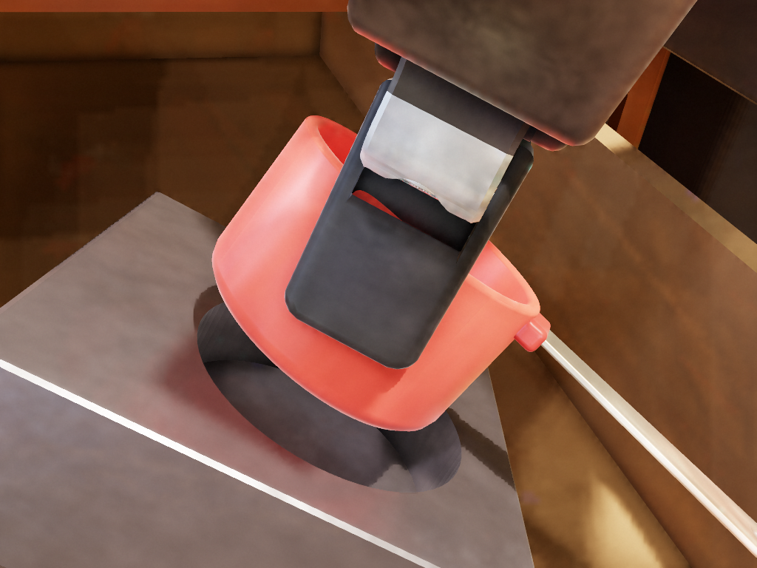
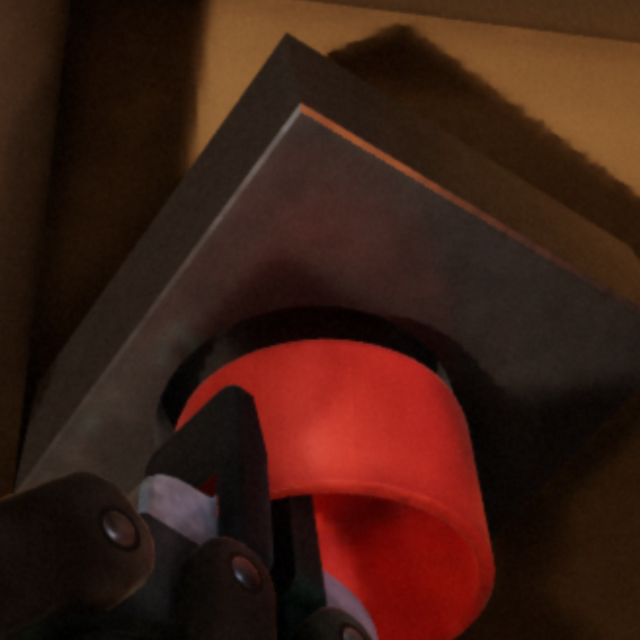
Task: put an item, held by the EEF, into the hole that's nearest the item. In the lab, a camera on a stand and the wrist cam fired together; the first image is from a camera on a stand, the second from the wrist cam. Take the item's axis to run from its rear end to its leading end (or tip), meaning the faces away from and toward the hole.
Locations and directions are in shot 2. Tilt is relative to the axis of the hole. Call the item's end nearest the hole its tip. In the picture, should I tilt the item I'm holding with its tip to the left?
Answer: Yes
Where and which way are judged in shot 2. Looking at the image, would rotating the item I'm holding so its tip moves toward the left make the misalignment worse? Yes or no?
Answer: No
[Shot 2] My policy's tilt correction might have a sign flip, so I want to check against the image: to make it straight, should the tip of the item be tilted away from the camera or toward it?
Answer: The tip should be tilted away from the camera.
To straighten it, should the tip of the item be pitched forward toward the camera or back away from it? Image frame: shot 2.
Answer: The tip should be pitched back away from the camera.
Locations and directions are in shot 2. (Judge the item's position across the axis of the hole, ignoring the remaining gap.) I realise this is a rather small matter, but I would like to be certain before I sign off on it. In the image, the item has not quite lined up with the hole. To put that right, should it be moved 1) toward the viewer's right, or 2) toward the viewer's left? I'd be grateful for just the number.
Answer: 2
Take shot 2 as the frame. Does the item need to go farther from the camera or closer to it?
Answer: Farther from the camera, by 7 mm.
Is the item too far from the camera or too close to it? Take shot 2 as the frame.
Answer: Too close to the camera, by 7 mm.
